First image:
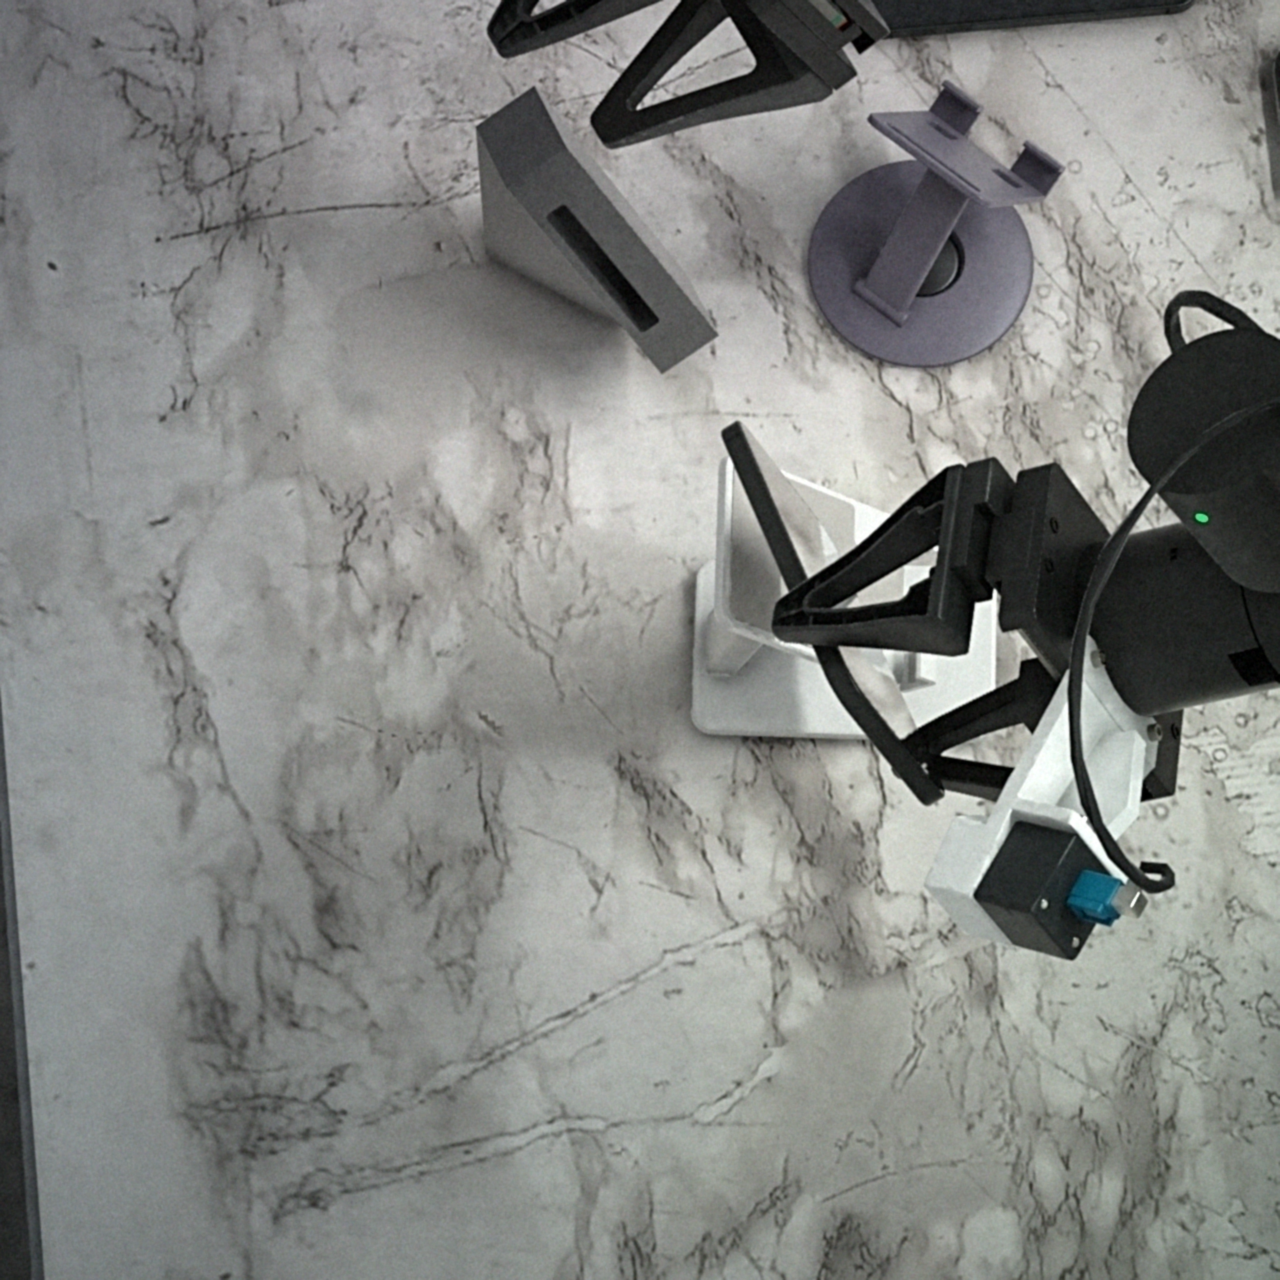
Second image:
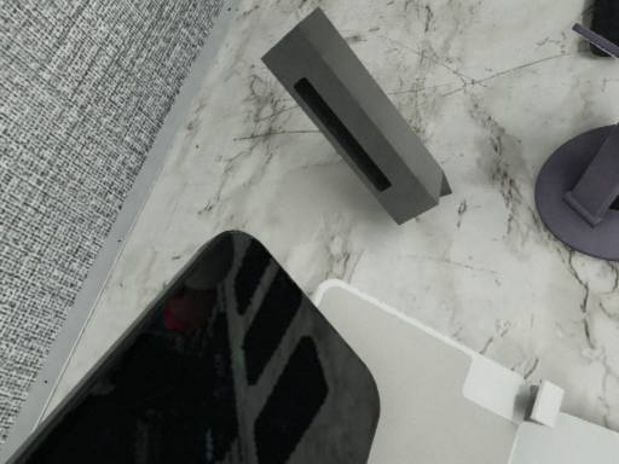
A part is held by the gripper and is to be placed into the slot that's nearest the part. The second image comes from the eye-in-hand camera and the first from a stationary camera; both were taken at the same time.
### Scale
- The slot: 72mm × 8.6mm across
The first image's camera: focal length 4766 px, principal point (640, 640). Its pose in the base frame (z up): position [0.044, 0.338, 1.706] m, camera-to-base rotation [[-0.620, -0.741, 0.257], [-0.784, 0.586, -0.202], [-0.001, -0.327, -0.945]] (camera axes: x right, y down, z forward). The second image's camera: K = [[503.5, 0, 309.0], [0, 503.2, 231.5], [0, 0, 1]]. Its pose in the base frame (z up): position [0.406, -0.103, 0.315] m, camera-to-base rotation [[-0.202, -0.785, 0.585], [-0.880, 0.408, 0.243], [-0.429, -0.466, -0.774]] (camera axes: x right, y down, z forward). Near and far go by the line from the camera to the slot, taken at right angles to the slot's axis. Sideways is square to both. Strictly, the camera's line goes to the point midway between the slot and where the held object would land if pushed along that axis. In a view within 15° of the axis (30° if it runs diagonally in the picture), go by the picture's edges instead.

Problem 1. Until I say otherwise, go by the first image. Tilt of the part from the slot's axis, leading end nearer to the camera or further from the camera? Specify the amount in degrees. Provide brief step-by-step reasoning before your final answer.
If it were straight, the part would be seen about 44° from end-on
It's seen about 41° from end-on
Its back end leans 44 - 41 = 3° nearer to the camera, so its leading end points further from the camera
Answer: 3° further

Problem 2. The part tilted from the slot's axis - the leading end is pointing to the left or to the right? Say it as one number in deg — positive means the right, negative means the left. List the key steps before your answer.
Leading end at (771, 476)
50 mm back along its center line: (811, 566)
If it were straight, that would be at (820, 569)
The difference has a component of 7.7 px to the left
At about 3.01 px/mm, that's 7.7 / 3.01 = 2.6 mm
Its back end leans asin(2.6 / 50) = 3° that way, so its leading end points to the right
Answer: 3

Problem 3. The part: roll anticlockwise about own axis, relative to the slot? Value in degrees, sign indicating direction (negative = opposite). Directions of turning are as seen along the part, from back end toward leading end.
-1

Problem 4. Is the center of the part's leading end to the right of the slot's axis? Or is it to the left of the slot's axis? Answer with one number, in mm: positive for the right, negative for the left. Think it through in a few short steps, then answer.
Leading end at (771, 476), slot at (603, 269)
Gap along the axis ≈ 130.4 mm
Pushed straight in, it lands at (652, 252)
Its miss has a component of 51.7 px to the right
Scale that way ≈ 2.78 px/mm
Offset = 51.7 / 2.78 = 18.6 mm
Answer: 18.6
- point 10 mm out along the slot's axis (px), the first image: (611, 285)
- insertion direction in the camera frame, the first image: [-0.31, -0.64, 0.70]
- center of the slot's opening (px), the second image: (344, 137)
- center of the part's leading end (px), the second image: (309, 309)
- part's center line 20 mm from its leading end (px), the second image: (283, 359)
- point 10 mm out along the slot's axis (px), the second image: (339, 146)
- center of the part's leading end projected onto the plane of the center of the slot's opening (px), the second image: (379, 128)
